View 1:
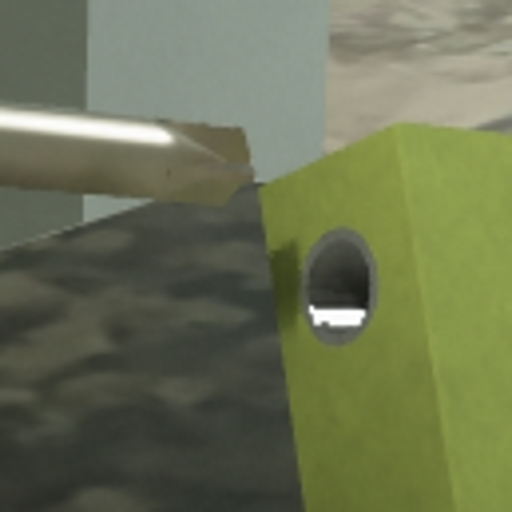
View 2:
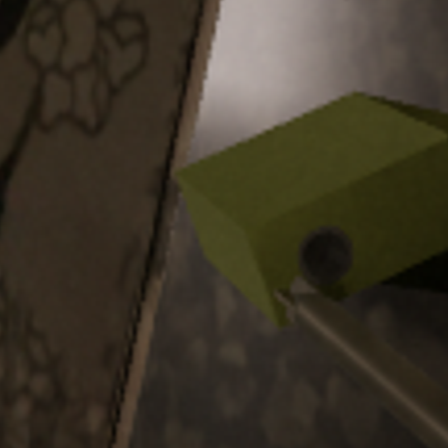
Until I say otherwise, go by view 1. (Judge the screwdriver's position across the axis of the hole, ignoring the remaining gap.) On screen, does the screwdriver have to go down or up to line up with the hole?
Down
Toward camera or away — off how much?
3 mm away from the camera.
